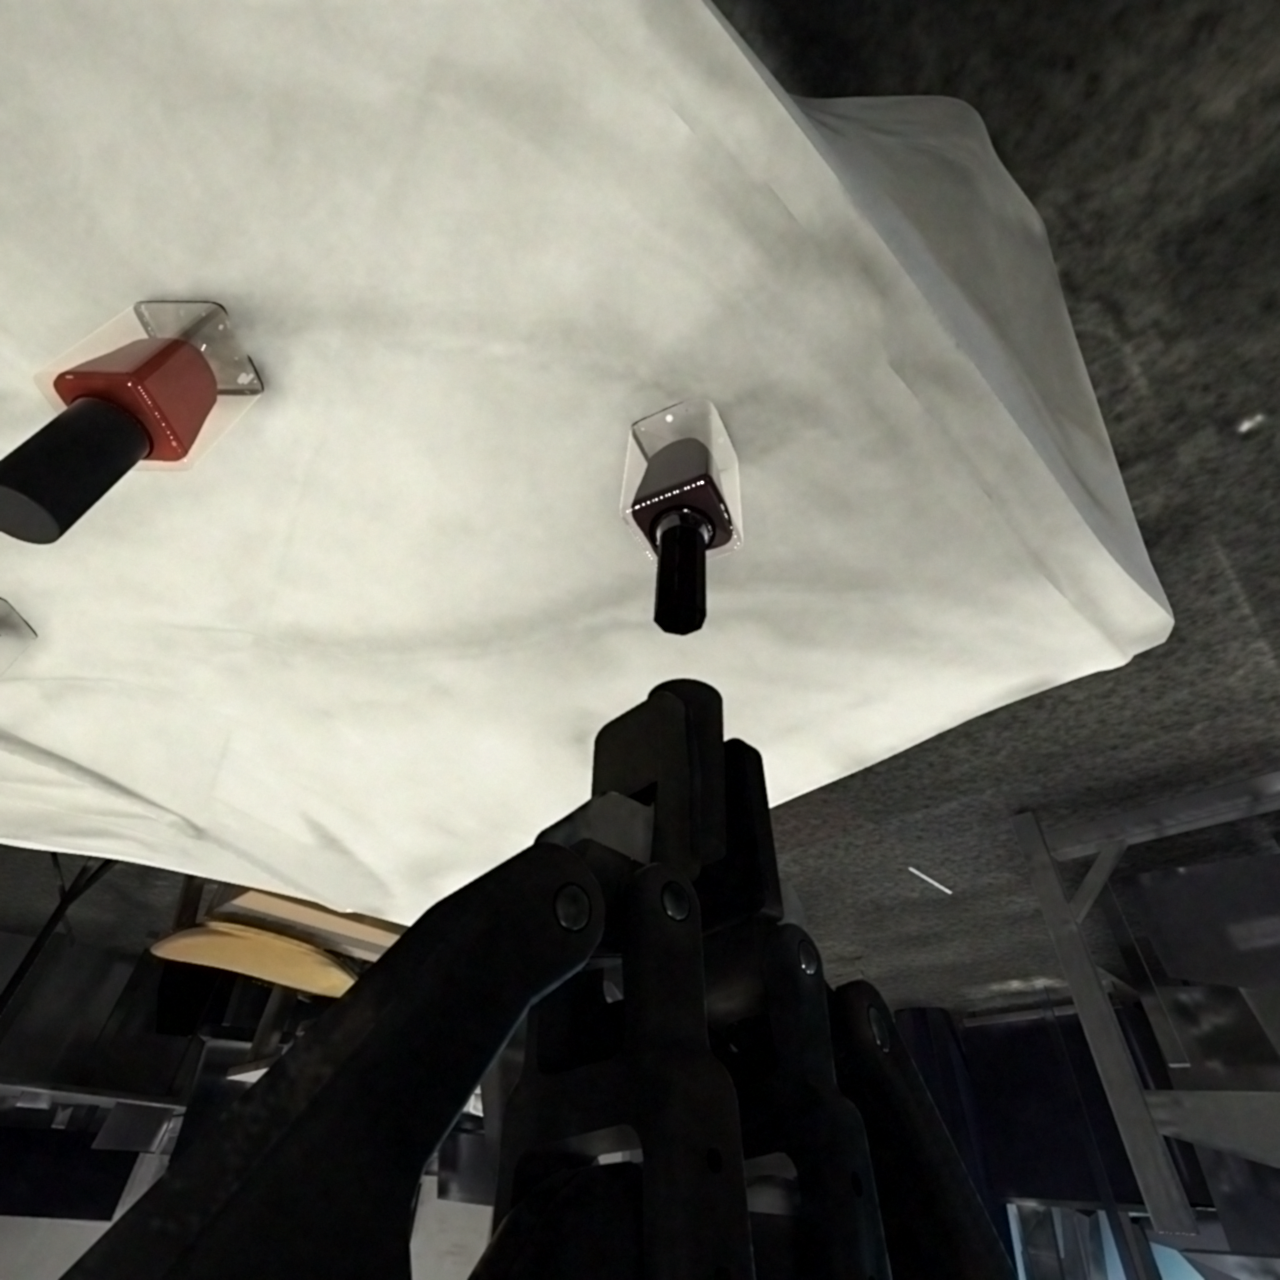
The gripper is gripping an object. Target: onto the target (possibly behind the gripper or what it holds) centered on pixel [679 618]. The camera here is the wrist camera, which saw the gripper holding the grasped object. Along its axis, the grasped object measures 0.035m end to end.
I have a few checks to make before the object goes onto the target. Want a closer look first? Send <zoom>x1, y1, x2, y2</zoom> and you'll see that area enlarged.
<zoom>600, 540, 810, 750</zoom>
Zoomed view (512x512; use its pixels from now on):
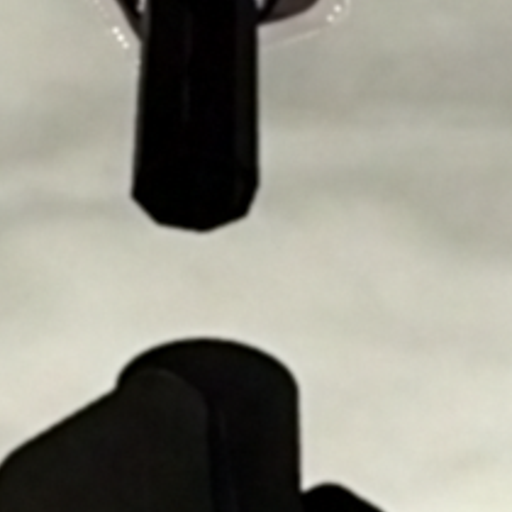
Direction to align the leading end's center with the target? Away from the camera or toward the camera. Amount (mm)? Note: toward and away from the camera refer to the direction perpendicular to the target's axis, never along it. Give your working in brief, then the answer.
Leading end at (206, 391), target at (194, 190)
Gap along the axis ≈ 20.9 mm
Pushed straight on, it lands at (210, 221)
Its miss has a component of 29.7 px away from the camera
Scale that way ≈ 6.89 px/mm
Offset = 29.7 / 6.89 = 4.3 mm
Answer: Toward, 4.3 mm
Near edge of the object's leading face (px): (208, 334)
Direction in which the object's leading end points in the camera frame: [0.07, -0.75, 0.66]
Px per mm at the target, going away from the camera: 7.0
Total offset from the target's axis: 4.6 mm
